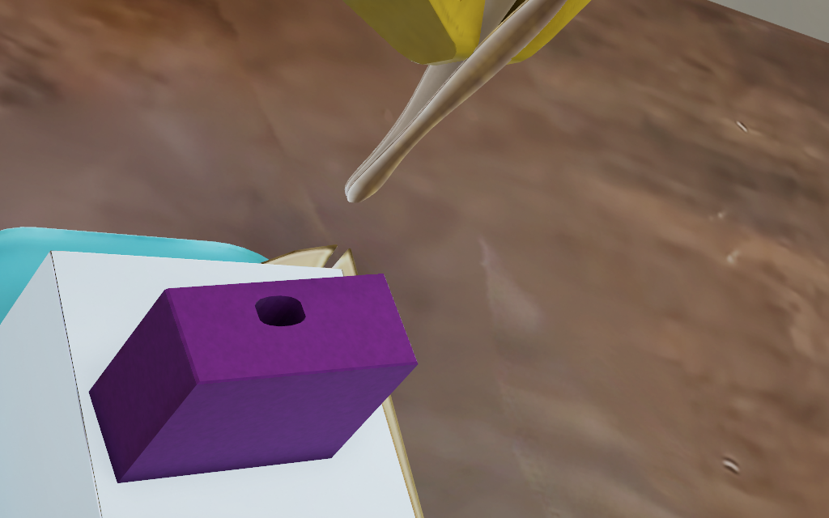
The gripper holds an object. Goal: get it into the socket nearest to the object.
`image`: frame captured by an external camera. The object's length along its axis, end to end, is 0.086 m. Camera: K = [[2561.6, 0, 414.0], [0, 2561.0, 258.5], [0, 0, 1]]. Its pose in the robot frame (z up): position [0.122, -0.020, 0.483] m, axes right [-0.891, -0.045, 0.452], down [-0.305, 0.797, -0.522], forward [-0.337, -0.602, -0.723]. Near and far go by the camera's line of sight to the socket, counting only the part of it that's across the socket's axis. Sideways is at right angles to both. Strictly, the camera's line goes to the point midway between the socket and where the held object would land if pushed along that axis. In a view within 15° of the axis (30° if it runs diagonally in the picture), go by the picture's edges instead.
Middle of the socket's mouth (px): [280, 310]
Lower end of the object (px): [353, 196]
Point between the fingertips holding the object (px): [471, 63]
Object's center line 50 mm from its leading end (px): [502, 18]
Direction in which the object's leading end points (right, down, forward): [-0.47, 0.52, 0.71]
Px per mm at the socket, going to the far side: 4.3
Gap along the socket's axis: 37 mm
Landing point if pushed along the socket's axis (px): [261, 311]
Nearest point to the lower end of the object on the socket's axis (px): [373, 197]
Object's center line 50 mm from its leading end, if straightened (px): [497, 18]
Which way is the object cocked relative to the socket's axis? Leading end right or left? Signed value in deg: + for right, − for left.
-1
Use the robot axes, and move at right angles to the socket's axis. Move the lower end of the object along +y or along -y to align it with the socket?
-y
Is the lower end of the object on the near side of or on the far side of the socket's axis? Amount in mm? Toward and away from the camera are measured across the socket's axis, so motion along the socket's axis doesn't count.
Near side, 3 mm
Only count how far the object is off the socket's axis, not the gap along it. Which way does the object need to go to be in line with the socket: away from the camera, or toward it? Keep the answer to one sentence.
It needs to go away from the camera.
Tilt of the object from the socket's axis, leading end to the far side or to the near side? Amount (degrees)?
Near side, 1 deg
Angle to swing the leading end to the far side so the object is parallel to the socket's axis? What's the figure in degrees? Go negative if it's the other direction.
1
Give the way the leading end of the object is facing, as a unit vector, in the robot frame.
[0.02, 0.01, -1.00]
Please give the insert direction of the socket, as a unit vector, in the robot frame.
[0.00, 0.00, -1.00]
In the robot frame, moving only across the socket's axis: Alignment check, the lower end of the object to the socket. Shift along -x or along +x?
-x
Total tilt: 1 deg
